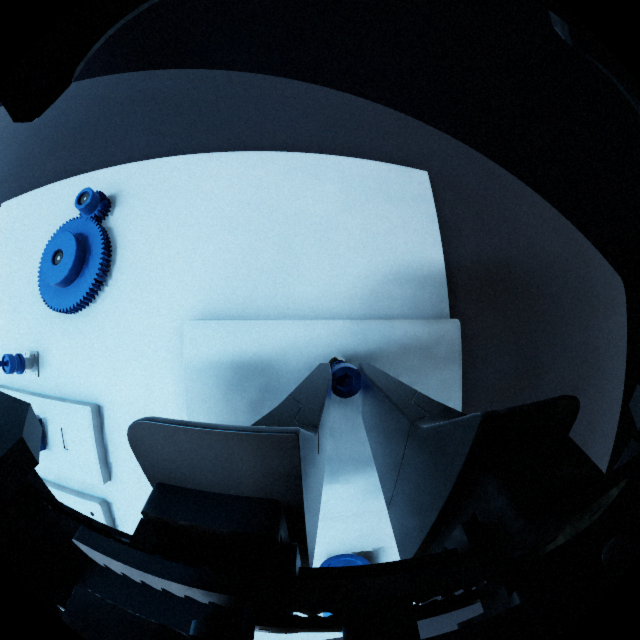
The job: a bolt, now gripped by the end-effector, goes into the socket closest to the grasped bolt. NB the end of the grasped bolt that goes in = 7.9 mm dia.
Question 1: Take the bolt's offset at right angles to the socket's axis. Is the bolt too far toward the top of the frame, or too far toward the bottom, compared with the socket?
Too far toward the bottom
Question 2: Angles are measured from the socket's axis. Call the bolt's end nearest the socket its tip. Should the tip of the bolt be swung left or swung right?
It should be swung left.
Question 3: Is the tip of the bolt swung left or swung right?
It's swung right.
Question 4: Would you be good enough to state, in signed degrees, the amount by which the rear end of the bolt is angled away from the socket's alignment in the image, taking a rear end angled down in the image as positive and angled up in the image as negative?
+8°
